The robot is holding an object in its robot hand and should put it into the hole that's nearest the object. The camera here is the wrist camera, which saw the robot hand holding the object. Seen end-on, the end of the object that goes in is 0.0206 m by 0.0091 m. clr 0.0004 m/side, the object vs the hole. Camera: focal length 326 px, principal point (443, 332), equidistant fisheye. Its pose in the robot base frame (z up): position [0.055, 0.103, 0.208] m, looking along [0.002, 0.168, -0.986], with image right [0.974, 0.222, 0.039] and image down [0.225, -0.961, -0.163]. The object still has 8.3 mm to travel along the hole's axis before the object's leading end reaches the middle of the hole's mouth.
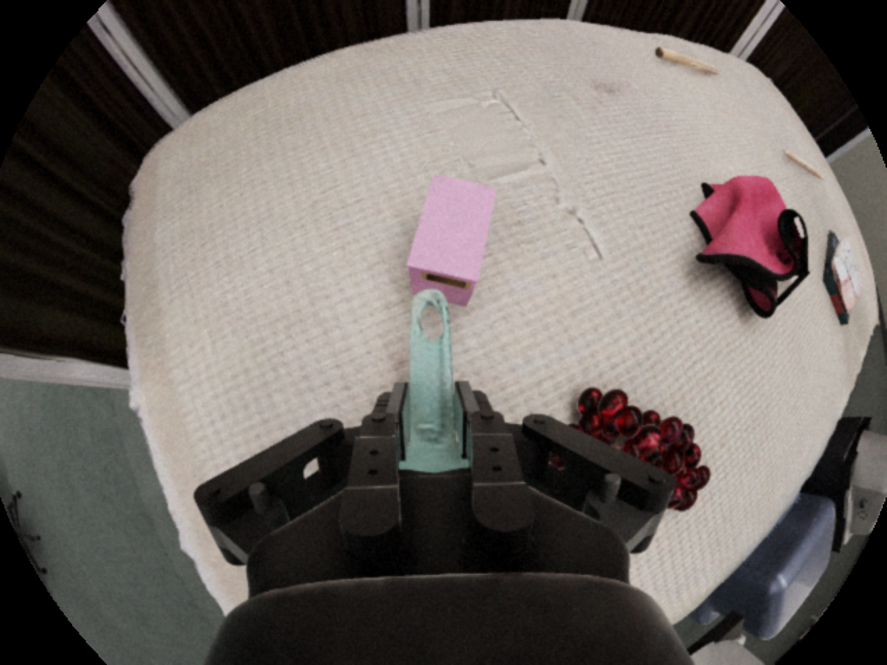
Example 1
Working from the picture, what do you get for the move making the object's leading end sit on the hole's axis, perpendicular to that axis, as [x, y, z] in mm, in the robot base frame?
[6.7, 0.0, -3.4]
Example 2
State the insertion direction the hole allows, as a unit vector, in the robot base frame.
[0.00, 1.00, 0.00]
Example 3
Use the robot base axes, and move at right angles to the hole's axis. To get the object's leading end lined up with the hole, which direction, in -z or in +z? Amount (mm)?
Hard to tell from this view: somewhere between 11 mm -z and 0 mm. I'd look again from closer, or from another side.
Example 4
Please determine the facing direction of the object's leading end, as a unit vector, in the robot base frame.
[-0.25, 0.97, 0.02]
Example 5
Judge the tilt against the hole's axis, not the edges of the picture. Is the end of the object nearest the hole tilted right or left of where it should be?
left
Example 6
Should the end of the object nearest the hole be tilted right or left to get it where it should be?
right
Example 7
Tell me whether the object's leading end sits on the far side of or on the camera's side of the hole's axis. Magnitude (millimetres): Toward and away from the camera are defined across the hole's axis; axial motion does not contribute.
Unclear from this view: probably between 10 mm to the camera's side and 0 mm. I'd look again from closer, or from another side.
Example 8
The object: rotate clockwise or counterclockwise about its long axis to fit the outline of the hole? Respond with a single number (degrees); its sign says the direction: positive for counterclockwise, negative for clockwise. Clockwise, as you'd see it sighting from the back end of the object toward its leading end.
0
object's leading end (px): (429, 290)
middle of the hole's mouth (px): (445, 280)
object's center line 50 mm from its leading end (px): (432, 388)
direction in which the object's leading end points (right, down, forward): [-0.03, -0.99, 0.15]
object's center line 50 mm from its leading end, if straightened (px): (406, 386)
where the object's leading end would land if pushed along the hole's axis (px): (433, 275)
